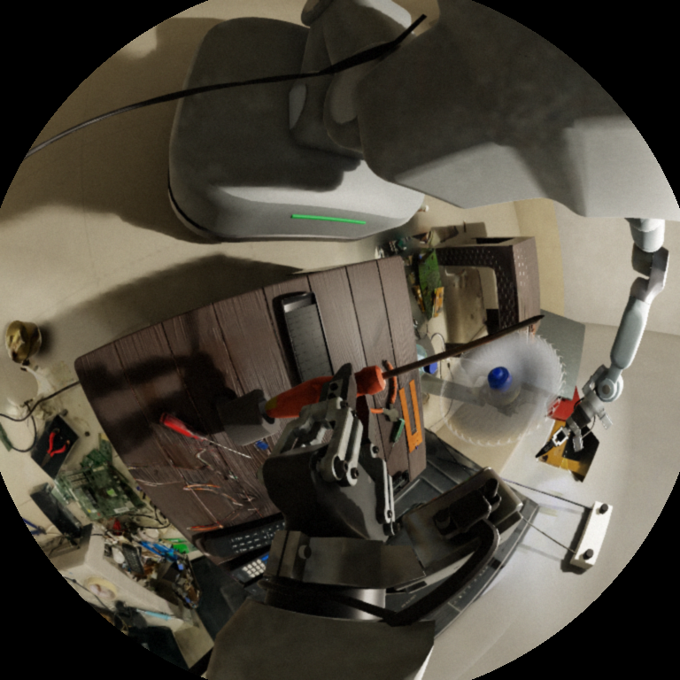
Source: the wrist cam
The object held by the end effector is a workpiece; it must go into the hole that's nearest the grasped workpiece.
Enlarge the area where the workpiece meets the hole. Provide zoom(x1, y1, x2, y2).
zoom(240, 350, 340, 450)
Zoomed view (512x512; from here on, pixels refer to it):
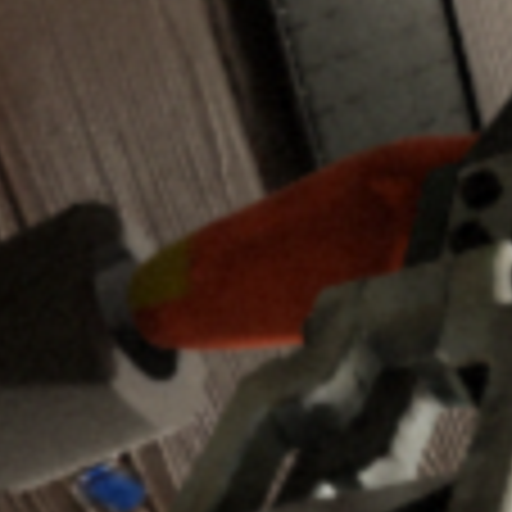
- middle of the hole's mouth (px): (137, 312)
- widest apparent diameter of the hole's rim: 150 px
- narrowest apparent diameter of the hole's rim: 63 px
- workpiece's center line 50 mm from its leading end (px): (383, 241)
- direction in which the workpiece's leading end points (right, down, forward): [-0.90, 0.34, 0.27]
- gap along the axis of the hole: 0.0027 m
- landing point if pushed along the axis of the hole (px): (133, 313)
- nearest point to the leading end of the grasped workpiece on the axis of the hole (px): (149, 306)
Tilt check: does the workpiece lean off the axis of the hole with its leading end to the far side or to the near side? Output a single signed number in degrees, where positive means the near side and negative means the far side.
-12
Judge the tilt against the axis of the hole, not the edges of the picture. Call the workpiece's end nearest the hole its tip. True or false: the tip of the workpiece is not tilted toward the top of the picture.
False
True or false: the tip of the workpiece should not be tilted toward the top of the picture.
True
